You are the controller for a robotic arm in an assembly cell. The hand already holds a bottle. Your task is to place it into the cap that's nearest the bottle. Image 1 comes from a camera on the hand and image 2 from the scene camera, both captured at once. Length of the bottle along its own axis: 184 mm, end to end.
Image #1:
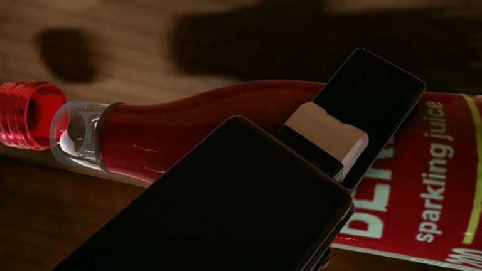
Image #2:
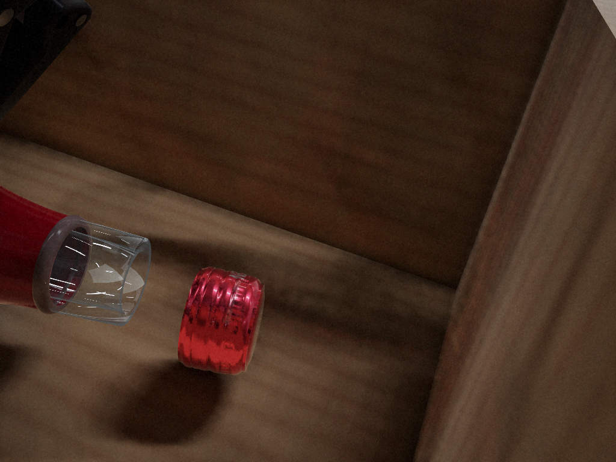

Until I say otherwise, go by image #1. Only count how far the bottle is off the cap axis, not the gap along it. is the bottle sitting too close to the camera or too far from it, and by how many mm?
too close to the camera, 7.0 mm
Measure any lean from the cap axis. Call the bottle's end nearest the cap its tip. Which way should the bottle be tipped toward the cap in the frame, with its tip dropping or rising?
dropping
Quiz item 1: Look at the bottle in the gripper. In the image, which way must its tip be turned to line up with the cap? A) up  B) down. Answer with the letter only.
B
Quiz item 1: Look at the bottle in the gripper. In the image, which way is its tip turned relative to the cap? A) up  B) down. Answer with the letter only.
A
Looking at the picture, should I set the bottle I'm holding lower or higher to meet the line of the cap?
higher
